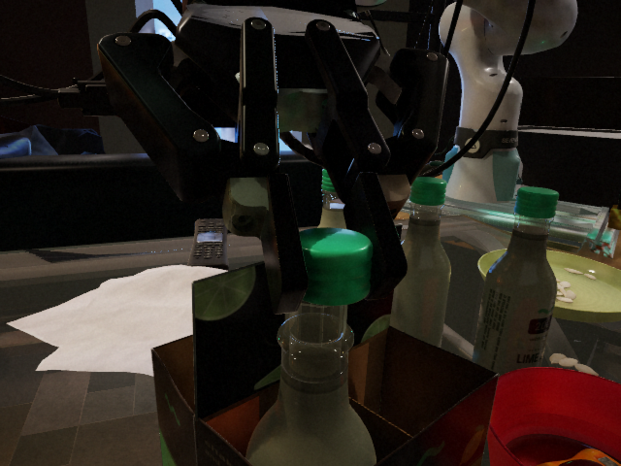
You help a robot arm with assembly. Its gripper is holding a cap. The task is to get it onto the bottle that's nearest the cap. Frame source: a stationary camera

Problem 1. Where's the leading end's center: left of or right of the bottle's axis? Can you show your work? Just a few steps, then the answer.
Leading end at [328, 288], bottle at [317, 293]
Gap along the axis ≈ 2.4 mm
Pushed straight on, it lands at [328, 295]
Its miss has a component of 11.3 px right
Scale that way ≈ 3.11 px/mm
Offset = 11.3 / 3.11 = 3.6 mm
Answer: right
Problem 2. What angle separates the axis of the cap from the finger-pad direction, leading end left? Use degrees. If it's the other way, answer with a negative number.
1
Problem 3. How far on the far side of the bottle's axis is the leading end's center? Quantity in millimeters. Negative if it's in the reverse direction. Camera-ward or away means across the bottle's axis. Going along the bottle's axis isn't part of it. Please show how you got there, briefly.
Leading end at [328, 288], bottle at [317, 293]
Gap along the axis ≈ 2.4 mm
Pushed straight on, it lands at [328, 295]
Its miss has a component of 1.9 px towards the camera
Scale that way ≈ 1.37 px/mm
Offset = 1.9 / 1.37 = 1.4 mm
Answer: -1.4
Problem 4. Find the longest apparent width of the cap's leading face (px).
82 px
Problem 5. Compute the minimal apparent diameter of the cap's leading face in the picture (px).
35 px
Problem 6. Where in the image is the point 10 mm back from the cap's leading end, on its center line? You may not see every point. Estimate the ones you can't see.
[330, 259]
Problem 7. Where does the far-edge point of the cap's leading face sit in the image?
[329, 272]
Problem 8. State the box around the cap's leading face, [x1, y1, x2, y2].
[288, 272, 369, 307]
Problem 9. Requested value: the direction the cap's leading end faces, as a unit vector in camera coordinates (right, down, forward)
[-0.03, 0.95, 0.30]
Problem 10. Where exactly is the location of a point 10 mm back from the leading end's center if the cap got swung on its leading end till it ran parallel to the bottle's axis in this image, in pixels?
[330, 259]
